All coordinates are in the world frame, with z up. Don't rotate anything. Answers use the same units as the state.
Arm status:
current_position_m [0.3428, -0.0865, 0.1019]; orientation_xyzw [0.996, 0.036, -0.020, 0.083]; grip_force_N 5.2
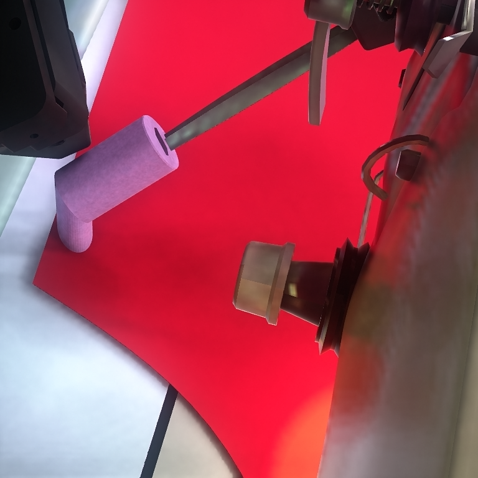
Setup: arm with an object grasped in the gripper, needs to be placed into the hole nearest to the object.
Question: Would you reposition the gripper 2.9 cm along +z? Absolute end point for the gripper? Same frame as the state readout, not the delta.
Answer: [0.3428, -0.0865, 0.1309]
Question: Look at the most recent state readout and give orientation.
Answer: [0.996, 0.036, -0.020, 0.083]
